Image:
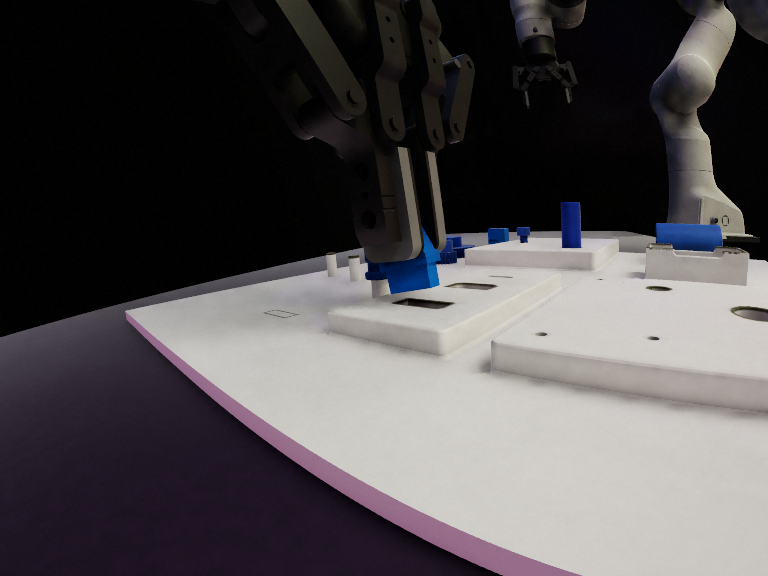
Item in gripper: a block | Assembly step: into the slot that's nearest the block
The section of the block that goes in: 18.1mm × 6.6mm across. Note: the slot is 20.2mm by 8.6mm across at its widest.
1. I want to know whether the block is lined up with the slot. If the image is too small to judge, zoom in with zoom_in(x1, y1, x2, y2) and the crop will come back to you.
zoom_in(370, 230, 500, 360)
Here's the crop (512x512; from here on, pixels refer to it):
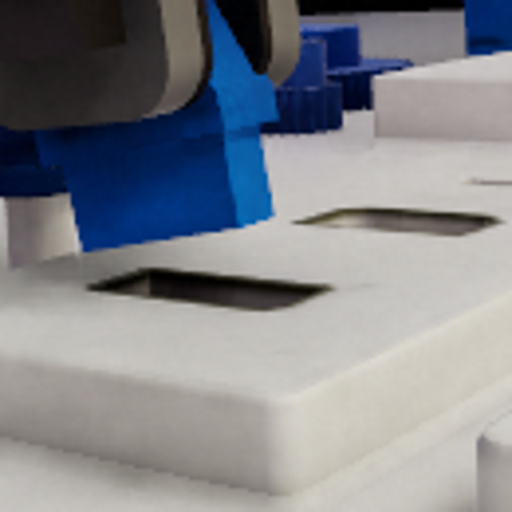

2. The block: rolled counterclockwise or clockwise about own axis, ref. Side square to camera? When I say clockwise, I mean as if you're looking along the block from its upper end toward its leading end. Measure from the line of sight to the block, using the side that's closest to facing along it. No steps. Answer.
Clockwise

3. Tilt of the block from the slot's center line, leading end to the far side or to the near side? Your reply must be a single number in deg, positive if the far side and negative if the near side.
-6

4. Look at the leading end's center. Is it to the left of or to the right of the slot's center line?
Left

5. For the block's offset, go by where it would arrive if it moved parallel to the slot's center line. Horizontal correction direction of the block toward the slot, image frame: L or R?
R

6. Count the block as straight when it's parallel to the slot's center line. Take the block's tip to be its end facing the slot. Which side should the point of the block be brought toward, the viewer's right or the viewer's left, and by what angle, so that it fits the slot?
The viewer's left, 8°

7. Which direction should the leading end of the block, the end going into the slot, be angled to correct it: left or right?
left
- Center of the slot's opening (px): [206, 287]
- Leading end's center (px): [176, 235]
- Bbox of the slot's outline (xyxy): [92, 269, 323, 308]
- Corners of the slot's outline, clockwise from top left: [92, 287], [149, 269], [323, 288], [271, 308]
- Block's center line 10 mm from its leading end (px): [155, 130]
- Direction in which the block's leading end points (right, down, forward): [0.20, 0.98, 0.05]
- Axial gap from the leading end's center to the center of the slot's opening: 4.8 mm
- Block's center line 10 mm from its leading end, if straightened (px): [170, 128]
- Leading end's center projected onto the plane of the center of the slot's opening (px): [179, 286]
